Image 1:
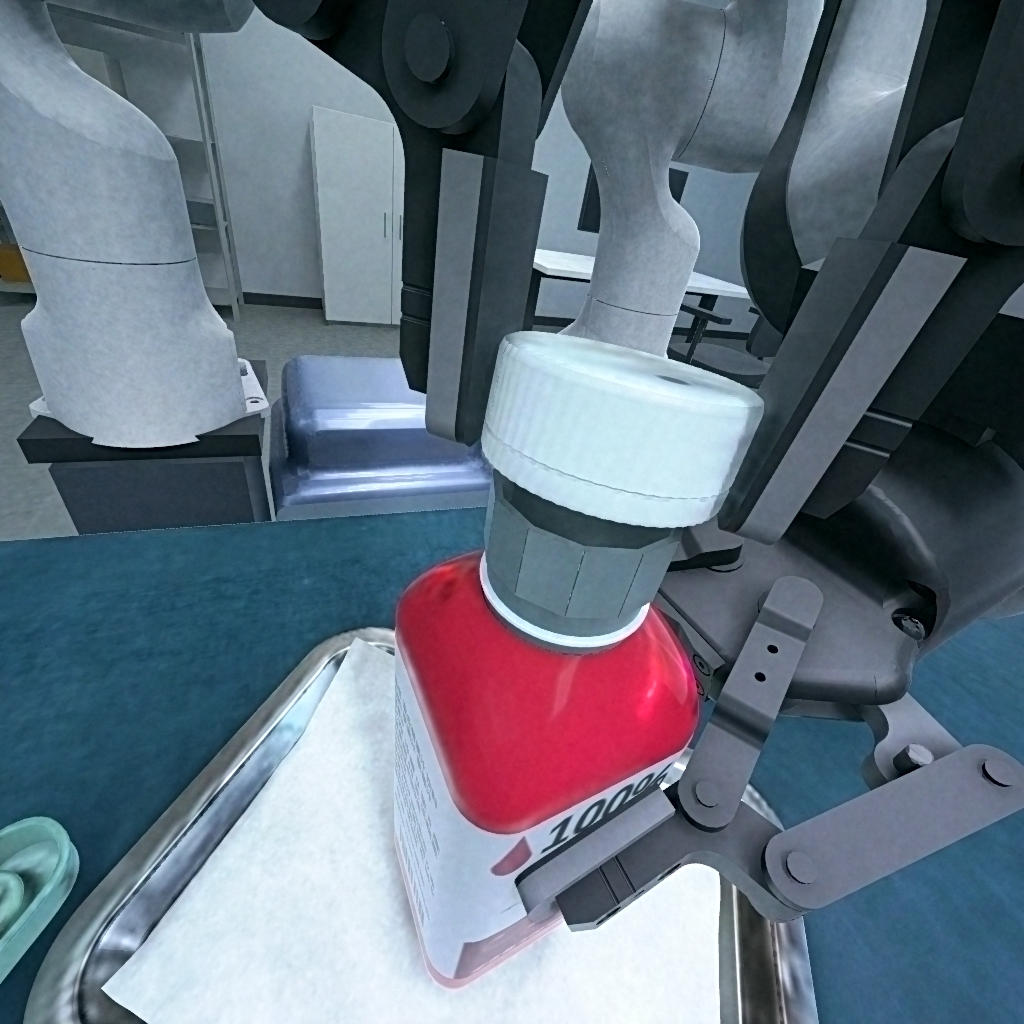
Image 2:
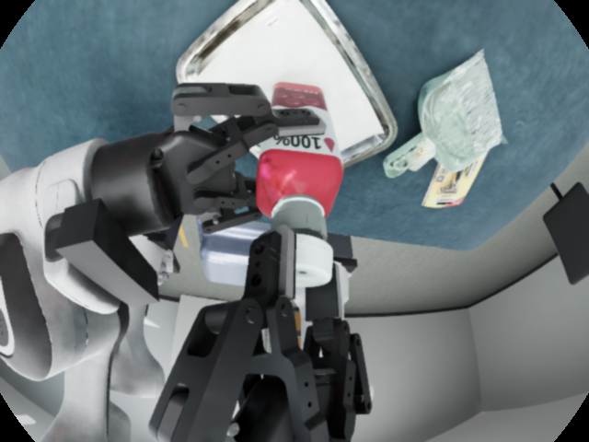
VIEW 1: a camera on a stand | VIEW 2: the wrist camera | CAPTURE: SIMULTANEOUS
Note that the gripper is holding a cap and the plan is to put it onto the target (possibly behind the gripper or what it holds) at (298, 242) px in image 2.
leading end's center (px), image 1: (598, 466)
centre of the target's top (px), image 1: (589, 490)
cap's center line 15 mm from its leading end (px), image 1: (625, 379)
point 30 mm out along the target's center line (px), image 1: (643, 313)
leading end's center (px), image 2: (298, 249)
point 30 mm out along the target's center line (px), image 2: (298, 289)
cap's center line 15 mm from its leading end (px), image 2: (296, 273)
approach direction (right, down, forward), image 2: [0.00, -0.81, 0.58]
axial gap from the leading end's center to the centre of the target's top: 5.2 mm
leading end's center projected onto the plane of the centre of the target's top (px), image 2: (298, 242)
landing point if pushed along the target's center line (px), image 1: (590, 491)

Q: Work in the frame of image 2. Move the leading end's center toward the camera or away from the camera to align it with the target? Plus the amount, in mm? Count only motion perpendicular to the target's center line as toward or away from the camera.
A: away, 0.3 mm

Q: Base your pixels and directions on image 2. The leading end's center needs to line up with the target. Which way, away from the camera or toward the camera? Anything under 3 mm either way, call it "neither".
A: neither

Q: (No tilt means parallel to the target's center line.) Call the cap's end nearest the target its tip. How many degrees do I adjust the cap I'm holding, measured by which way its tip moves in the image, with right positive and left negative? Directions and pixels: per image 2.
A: -6.3°

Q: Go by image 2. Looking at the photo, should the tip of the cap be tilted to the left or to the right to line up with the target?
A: To the left.

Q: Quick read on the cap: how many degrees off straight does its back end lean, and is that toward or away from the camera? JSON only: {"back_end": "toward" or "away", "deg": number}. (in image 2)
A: {"back_end": "away", "deg": 4.2}

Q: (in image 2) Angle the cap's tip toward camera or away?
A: away

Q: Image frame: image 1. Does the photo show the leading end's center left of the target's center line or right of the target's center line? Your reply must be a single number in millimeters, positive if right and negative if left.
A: +0.2
